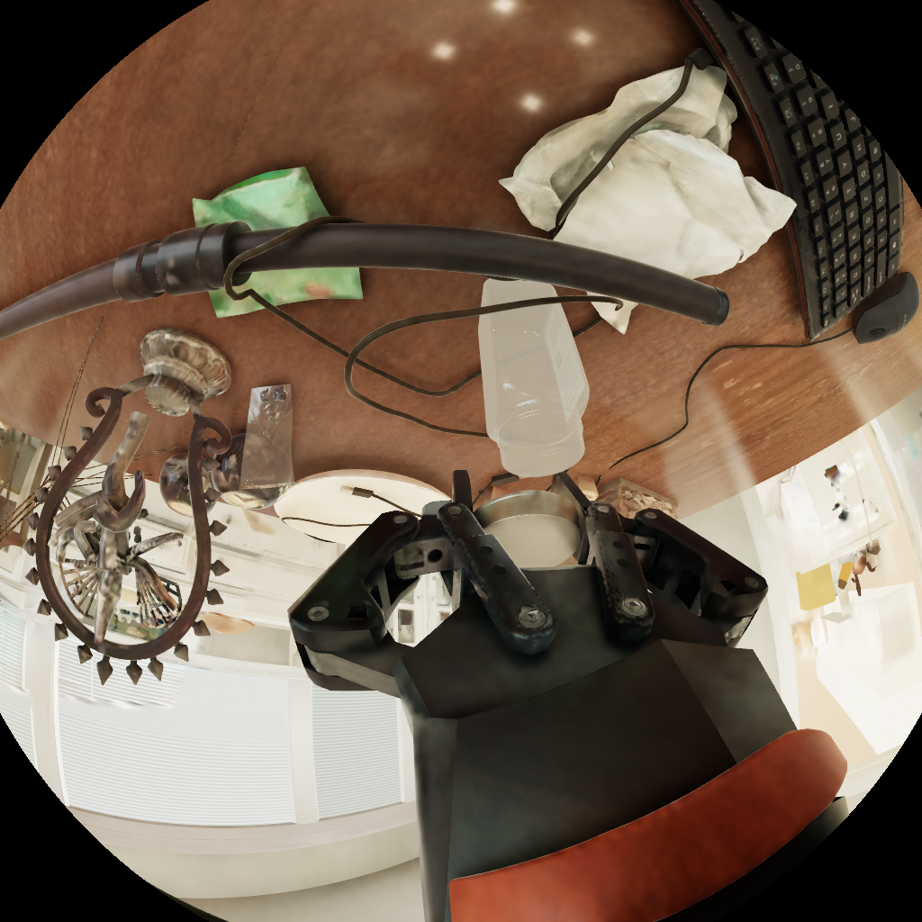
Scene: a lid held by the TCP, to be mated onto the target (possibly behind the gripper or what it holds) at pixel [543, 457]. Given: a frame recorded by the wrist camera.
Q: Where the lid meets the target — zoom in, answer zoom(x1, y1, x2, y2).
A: zoom(430, 400, 640, 610)
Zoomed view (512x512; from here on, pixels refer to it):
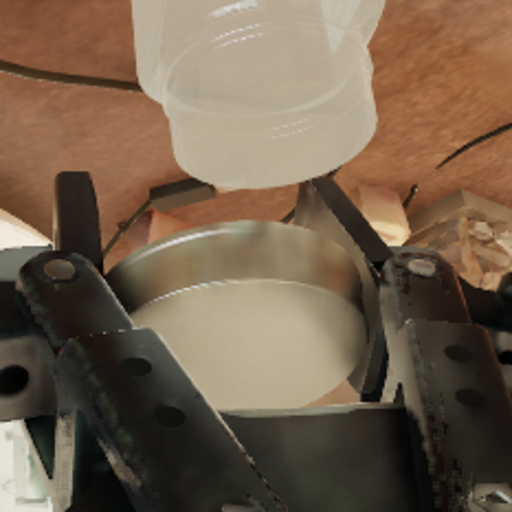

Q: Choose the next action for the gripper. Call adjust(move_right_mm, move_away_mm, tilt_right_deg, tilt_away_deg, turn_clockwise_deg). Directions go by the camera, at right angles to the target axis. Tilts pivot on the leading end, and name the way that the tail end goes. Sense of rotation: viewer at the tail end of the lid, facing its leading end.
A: adjust(12.8, -1.5, -2, 15, 0)
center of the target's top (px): x=276, y=141
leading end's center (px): x=225, y=308
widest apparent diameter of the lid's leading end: 275 px
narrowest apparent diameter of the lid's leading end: 157 px
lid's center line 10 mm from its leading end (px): x=232, y=360
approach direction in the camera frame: [-0.05, -0.87, 0.50]
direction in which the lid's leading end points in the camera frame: [-0.01, -0.70, 0.71]
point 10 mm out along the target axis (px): x=285, y=192
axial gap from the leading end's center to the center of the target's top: 28.3 mm
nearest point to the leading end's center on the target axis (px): x=302, y=293
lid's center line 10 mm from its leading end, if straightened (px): x=232, y=367
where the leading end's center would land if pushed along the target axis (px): x=205, y=157
